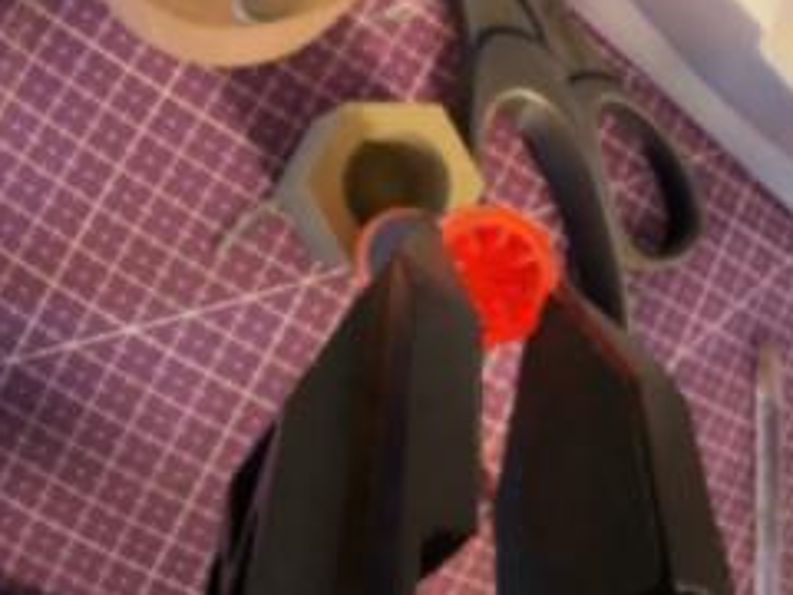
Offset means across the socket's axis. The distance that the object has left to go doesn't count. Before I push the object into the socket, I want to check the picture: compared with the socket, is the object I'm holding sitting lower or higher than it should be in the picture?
lower
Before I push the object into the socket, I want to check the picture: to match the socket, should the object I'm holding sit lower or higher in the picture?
higher
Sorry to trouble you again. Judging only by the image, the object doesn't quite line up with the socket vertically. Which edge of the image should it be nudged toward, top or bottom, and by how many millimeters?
Top, 13.9 mm
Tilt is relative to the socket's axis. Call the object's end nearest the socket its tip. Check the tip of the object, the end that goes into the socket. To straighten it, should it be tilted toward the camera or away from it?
Toward the camera
